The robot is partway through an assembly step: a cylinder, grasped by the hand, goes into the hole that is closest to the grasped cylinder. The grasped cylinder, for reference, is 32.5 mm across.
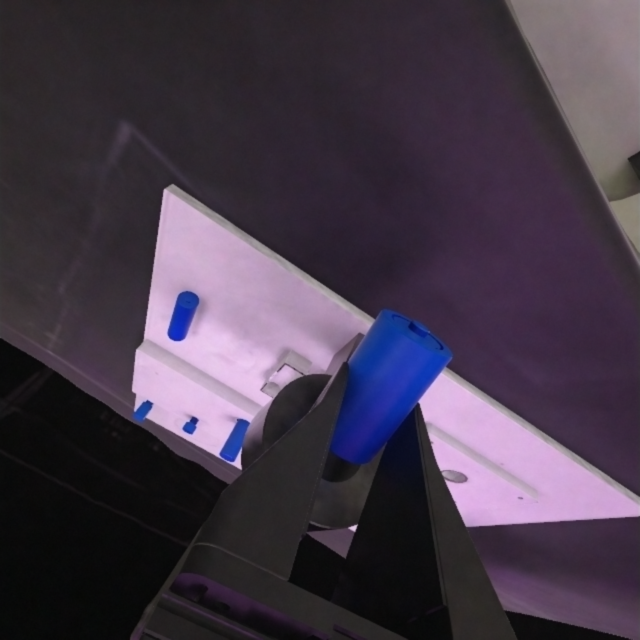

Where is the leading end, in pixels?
(343, 434)
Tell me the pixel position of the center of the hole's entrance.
(333, 441)
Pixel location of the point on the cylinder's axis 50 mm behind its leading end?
(405, 347)
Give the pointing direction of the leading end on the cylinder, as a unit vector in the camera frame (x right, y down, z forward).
[-0.48, 0.82, 0.31]
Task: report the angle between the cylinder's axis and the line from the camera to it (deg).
58°
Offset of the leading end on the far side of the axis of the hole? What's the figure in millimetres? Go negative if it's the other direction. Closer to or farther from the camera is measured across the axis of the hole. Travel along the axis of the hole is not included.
+1.6
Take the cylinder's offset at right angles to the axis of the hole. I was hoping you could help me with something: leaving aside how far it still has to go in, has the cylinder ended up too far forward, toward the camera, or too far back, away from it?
back
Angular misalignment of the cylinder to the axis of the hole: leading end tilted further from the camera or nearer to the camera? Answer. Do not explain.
Nearer
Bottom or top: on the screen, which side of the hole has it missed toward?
top
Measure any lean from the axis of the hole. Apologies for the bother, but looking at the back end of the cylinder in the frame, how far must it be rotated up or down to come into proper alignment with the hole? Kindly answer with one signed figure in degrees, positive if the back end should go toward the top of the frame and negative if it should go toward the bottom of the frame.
-23°
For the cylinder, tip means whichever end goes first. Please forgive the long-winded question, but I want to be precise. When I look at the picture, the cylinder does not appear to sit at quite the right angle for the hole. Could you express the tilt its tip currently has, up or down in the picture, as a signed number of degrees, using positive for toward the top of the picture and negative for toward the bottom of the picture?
-23°
